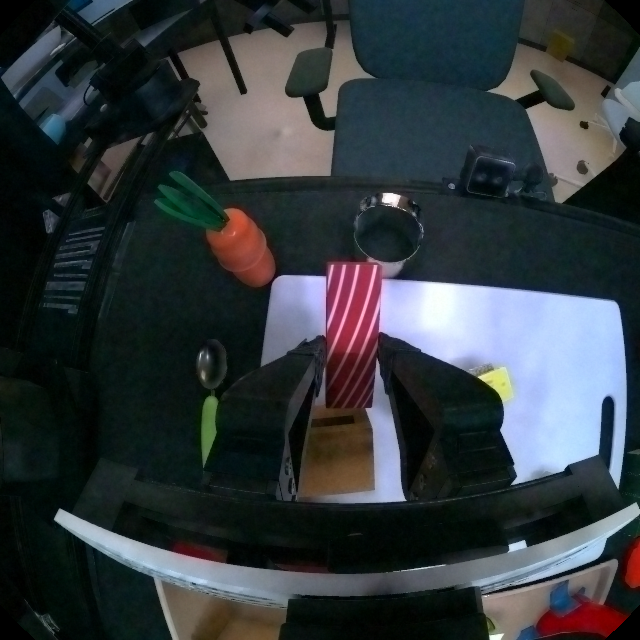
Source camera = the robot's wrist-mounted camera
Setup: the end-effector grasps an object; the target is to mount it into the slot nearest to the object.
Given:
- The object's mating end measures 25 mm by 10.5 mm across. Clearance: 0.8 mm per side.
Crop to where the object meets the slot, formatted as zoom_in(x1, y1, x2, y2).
zoom_in(200, 200, 450, 450)
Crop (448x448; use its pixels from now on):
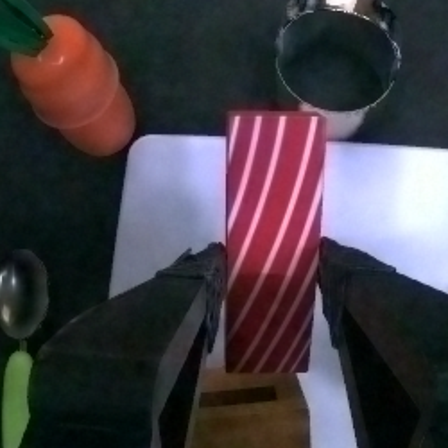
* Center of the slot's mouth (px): (236, 396)
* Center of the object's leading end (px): (265, 365)
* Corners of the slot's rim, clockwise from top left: (197, 392), (274, 385), (277, 400), (195, 408)
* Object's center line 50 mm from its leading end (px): (273, 209)
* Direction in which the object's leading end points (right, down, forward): [0.00, 0.95, 0.32]
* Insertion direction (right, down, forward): [0.10, 0.99, 0.10]
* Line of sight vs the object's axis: 55°
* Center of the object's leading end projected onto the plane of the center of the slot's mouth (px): (268, 406)
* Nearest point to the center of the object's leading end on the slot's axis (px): (232, 357)

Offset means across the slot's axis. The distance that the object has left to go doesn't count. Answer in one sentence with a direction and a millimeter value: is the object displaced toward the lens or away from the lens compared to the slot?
It is displaced 9.7 mm toward the lens.

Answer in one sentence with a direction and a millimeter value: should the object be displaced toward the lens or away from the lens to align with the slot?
It should be displaced 9.7 mm away from the lens.

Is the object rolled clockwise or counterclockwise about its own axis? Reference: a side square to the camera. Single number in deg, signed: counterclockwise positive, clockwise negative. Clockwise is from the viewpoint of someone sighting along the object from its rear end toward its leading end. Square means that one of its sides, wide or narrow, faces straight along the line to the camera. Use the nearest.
9

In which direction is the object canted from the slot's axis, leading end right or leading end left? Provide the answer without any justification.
Left

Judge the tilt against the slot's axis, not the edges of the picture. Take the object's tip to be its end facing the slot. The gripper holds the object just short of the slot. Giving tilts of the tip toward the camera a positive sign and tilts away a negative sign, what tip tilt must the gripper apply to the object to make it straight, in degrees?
+13°

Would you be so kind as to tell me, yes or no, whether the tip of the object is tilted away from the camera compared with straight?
Yes
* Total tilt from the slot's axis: 14°
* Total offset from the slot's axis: 14.0 mm
